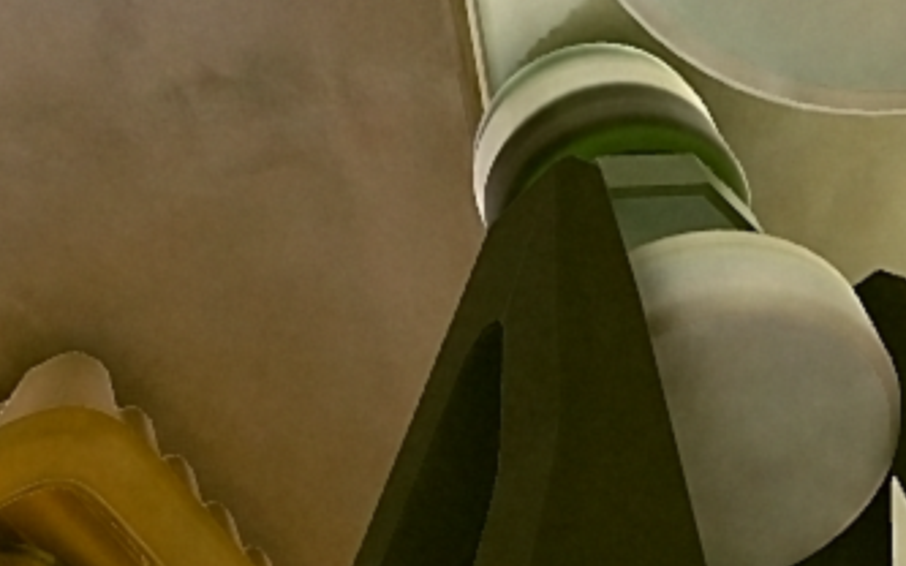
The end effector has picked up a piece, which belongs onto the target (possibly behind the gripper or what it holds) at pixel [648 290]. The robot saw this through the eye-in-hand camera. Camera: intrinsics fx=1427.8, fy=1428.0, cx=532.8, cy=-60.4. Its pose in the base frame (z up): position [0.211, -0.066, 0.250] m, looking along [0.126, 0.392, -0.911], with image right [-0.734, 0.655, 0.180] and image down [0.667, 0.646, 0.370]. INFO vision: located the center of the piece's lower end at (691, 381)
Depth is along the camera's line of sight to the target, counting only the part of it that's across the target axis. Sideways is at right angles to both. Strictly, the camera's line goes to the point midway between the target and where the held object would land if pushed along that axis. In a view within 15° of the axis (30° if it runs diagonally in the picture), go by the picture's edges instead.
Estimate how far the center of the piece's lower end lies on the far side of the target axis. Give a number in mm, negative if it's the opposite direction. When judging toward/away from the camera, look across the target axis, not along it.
-8

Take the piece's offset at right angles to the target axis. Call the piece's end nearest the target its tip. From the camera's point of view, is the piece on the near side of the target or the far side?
The near side.

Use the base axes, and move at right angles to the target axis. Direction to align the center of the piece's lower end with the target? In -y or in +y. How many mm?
7 mm +y

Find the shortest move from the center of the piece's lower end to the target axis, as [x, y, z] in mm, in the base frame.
[3.1, 7.1, 0.0]

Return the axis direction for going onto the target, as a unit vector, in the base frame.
[0.00, 0.00, -1.00]

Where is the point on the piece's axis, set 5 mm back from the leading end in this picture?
(706, 422)

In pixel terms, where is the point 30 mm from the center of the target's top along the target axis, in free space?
(736, 497)

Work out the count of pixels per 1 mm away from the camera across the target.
7.7

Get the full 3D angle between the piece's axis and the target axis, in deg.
3
